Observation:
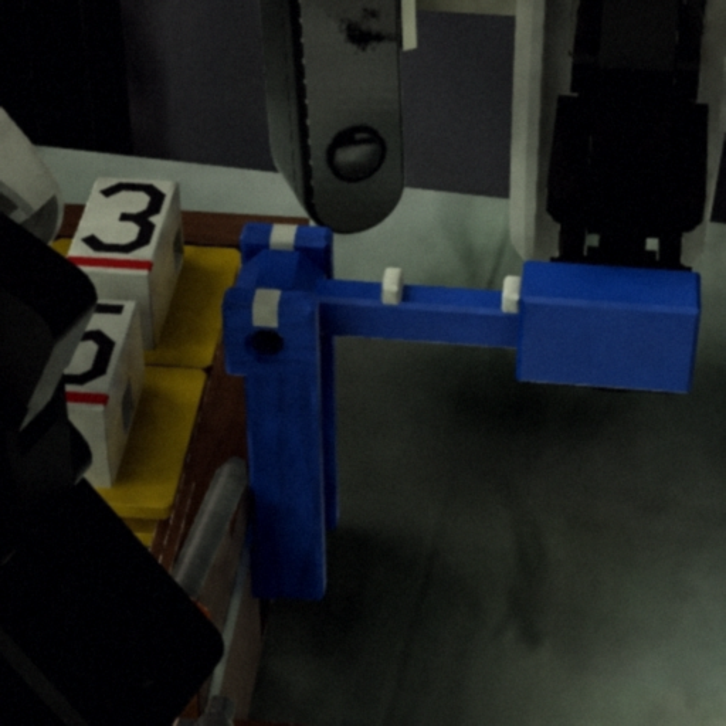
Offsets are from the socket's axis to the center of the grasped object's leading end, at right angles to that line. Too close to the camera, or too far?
Too close.

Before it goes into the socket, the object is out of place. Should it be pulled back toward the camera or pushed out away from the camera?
Pushed out

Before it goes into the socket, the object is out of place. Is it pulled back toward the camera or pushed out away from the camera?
Pulled back

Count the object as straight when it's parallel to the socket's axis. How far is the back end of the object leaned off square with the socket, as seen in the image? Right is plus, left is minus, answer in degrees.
-7°

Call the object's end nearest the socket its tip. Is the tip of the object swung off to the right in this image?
Yes.

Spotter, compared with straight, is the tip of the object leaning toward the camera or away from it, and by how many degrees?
Toward the camera, 11°
